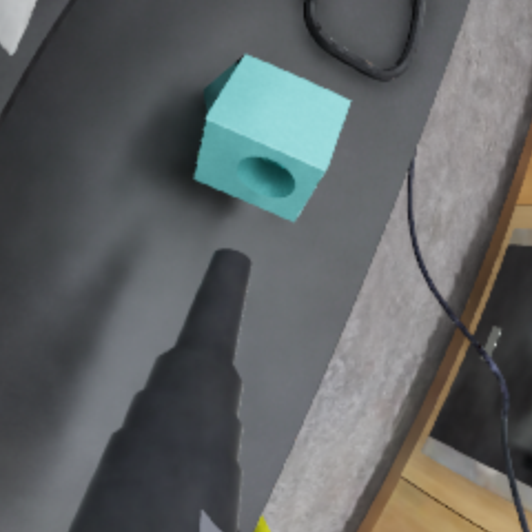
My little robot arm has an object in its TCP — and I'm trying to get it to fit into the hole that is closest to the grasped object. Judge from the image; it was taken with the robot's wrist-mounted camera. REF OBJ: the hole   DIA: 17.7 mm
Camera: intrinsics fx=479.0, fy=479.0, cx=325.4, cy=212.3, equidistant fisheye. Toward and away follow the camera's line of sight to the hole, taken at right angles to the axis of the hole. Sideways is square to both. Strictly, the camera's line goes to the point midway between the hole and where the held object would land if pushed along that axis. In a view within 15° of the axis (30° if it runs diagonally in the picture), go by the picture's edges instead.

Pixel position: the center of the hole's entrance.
[265, 178]

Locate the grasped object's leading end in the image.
[232, 260]

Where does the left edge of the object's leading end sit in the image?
[212, 253]

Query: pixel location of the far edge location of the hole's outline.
[258, 193]

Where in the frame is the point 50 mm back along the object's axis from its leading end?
[176, 465]

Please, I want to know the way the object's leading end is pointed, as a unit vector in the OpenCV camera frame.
[0.14, -0.77, 0.62]

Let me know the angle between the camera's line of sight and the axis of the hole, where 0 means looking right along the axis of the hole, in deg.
55°

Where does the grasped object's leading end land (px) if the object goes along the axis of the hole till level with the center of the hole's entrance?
[270, 170]

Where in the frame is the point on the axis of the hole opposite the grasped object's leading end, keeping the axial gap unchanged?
[227, 266]

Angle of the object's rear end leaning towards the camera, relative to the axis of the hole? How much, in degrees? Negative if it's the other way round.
+6

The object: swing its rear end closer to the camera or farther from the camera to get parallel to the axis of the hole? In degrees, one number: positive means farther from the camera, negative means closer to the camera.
+6

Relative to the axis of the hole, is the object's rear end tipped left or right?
right

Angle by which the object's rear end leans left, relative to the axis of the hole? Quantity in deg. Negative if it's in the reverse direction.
-5

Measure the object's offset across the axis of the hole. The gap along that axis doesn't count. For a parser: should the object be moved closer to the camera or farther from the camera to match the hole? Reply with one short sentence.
It should be moved farther from the camera.
